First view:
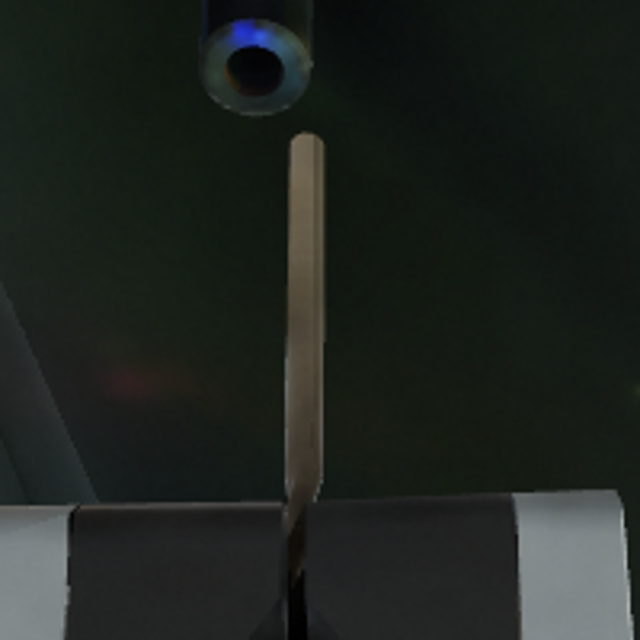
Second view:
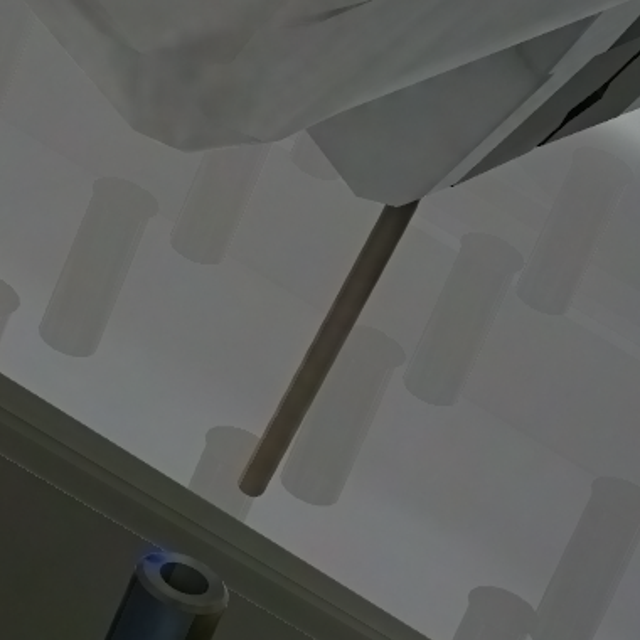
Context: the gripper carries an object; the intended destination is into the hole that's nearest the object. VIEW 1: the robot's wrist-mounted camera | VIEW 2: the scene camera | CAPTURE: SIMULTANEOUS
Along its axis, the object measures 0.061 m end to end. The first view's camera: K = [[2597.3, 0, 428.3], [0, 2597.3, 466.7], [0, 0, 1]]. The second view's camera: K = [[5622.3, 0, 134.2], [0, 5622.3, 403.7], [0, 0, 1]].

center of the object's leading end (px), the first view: (307, 143)
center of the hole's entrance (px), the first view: (254, 71)
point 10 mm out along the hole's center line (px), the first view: (250, 167)
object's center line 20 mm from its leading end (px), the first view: (304, 382)
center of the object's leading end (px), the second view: (249, 489)
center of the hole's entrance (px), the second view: (184, 578)
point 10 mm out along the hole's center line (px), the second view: (233, 466)
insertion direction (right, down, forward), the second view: [-0.33, 0.79, 0.51]
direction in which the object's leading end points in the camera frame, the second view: [-0.39, 0.75, 0.54]
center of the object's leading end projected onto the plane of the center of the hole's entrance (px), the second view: (214, 569)
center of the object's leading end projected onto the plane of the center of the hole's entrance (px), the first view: (308, 75)
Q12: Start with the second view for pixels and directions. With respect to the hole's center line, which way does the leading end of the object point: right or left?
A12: left
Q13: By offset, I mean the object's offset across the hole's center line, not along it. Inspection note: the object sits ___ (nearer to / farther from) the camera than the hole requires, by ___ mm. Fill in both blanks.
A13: Farther from, 2.8 mm
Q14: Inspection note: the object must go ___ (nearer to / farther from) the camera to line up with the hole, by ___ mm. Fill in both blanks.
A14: Nearer to, 2.8 mm
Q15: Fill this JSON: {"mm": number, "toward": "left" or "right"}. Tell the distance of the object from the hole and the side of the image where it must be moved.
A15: {"mm": 1.7, "toward": "left"}
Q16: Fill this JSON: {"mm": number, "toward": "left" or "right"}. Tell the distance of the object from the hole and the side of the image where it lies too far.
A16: {"mm": 1.7, "toward": "right"}
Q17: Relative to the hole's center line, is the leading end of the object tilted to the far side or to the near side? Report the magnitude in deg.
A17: 2 degrees to the far side
